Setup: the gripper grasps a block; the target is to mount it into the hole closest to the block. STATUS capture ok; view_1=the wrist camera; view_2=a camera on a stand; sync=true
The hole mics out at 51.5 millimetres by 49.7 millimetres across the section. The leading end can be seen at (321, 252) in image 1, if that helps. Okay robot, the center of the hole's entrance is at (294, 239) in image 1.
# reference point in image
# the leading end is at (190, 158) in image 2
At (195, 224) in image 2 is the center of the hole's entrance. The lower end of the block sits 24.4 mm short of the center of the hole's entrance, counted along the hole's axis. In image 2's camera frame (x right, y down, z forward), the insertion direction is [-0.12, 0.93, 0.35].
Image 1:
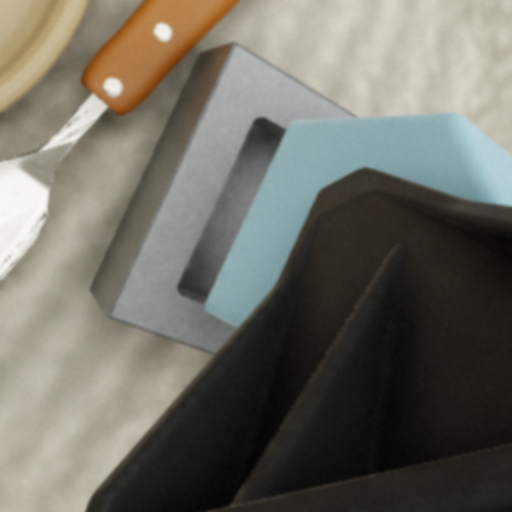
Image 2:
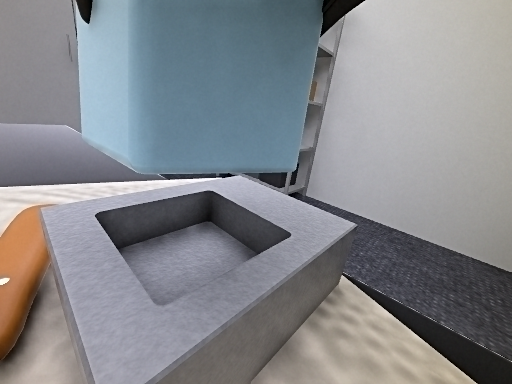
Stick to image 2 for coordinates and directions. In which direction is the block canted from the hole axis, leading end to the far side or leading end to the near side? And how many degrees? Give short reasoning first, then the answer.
If it were straight, the block would be seen about 77° from end-on
It's seen about 83° from end-on
Its tail end leans 83 - 77 = 6° to the far side, so its leading end points to the near side
Final answer: 6 degrees to the near side

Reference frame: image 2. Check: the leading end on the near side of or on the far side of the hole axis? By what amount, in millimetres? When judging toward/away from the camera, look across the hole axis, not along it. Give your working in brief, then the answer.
Image 2: leading end at (190, 158), hole at (195, 224)
Image 1: leading end at (321, 252), hole at (294, 239)
Let g be the gap along the axis, d the offset away from image 2's camera, and s the offset to the right in image 2
s ≈ -2.2 mm
In image 2 it looks 20.0 mm out along the axis: 0.87 g + 0.49 d + 0.01 s = 20.0
In image 1 it looks 0.6 mm across the axis (down is positive): -0.81 d + 0.59 s = 0.6
Solving: g = 24.3 mm, d = -2.3 mm
Final answer: 2.3 mm to the near side

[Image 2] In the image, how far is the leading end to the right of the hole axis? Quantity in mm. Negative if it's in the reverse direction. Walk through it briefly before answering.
Leading end at (190, 158), hole at (195, 224)
Gap along the axis ≈ 24.4 mm
Pushed straight in, it lands at (188, 227)
Its miss has a component of 6.7 px left
Scale that way ≈ 2.96 px/mm
Offset = 6.7 / 2.96 = 2.3 mm
Final answer: -2.3

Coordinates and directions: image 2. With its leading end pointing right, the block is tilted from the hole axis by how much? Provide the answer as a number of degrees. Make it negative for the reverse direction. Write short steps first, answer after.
Leading end at (190, 158)
30 mm back along its center line: (197, 49)
If it were straight, that would be at (193, 44)
The difference has a component of 4.9 px right
At about 3.96 px/mm, that's 4.9 / 3.96 = 1.2 mm
Its tail end leans asin(1.2 / 30) = 2° that way, so its leading end points left
Final answer: -2

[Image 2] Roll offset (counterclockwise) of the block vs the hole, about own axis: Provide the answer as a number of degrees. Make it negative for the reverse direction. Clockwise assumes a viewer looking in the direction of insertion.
-2

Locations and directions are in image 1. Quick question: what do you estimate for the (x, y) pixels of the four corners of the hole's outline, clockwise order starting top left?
(257, 113), (399, 193), (327, 352), (173, 292)

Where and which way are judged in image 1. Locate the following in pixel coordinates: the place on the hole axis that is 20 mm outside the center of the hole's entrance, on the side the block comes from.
(325, 251)

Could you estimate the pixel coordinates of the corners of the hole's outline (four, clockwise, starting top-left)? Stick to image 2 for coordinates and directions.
(92, 213), (210, 189), (294, 234), (158, 309)

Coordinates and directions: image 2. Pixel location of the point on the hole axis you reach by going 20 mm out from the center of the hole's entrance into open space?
(197, 170)

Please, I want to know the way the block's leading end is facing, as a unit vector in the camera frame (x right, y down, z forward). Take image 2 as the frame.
[-0.14, 0.96, 0.23]

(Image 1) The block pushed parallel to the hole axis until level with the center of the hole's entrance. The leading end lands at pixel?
(283, 237)
